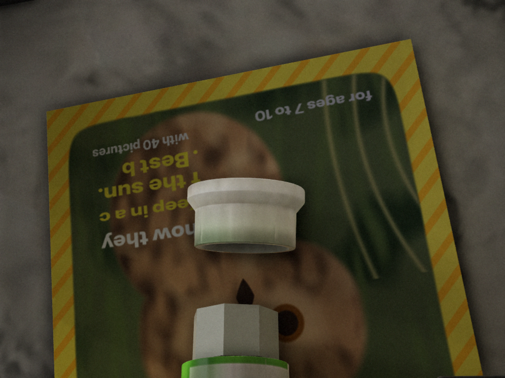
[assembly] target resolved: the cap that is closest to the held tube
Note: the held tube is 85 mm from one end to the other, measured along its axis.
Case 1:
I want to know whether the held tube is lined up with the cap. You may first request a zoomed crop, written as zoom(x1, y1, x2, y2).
zoom(120, 168, 330, 378)
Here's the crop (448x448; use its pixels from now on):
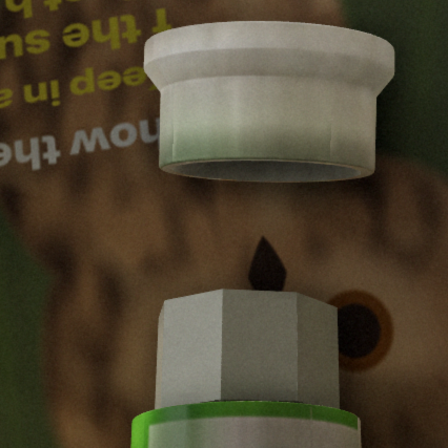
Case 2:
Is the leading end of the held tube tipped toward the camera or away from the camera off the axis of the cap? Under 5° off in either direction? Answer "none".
Away
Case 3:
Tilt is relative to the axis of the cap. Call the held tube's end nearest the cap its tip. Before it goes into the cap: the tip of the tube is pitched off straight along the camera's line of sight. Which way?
Away from the lens
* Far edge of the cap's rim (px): (266, 180)
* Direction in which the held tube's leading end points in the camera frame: [-0.01, -0.90, 0.45]
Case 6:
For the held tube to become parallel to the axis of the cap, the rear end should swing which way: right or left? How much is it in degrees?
1° left
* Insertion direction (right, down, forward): [0.02, -0.98, 0.21]
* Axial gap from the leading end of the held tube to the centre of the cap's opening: 18.5 mm
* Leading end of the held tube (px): (246, 312)
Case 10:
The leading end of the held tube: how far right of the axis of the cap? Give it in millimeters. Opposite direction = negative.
-2.2
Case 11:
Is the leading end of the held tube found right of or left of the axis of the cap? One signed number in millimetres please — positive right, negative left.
-2.2
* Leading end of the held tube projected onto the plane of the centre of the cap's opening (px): (250, 171)
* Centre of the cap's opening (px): (266, 171)
